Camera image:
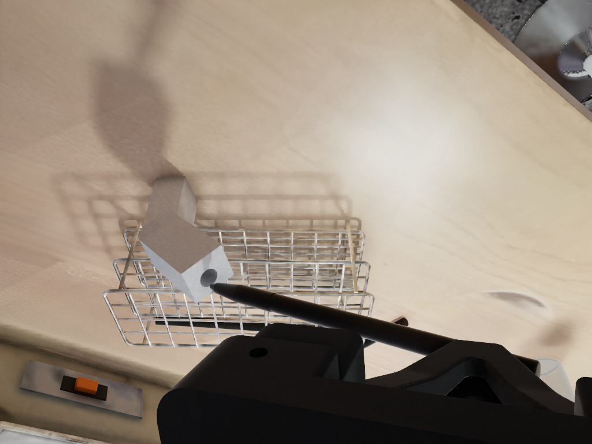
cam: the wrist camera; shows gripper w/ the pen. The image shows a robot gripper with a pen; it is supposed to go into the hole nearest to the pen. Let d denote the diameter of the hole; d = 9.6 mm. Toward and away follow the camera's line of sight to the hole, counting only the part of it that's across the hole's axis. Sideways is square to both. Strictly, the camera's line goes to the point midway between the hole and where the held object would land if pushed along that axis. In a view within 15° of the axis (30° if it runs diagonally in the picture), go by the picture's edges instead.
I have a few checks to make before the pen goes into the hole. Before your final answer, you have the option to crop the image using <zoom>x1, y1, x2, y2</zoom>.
<zoom>180, 260, 280, 360</zoom>
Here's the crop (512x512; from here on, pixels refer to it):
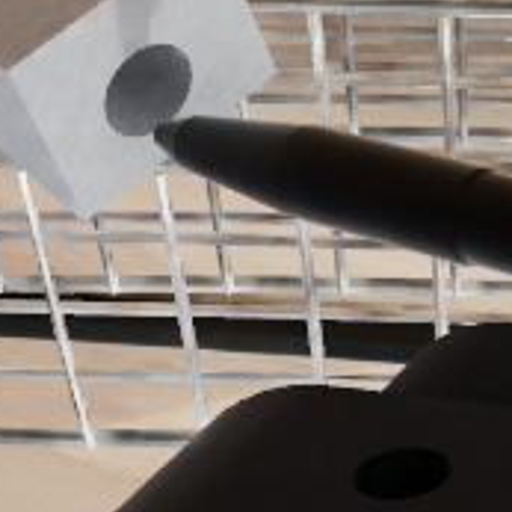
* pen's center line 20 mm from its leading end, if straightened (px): (283, 231)
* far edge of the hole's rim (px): (177, 113)
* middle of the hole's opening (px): (148, 90)
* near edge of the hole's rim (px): (118, 66)
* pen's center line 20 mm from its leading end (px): (307, 173)
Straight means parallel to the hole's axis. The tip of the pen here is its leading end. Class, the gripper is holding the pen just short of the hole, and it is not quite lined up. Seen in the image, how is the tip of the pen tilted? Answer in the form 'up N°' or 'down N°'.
down 15°
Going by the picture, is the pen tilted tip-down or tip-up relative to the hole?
tip-down
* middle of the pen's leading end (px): (159, 133)
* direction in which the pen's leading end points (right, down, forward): [-0.76, -0.09, 0.64]
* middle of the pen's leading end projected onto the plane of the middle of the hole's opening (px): (135, 114)
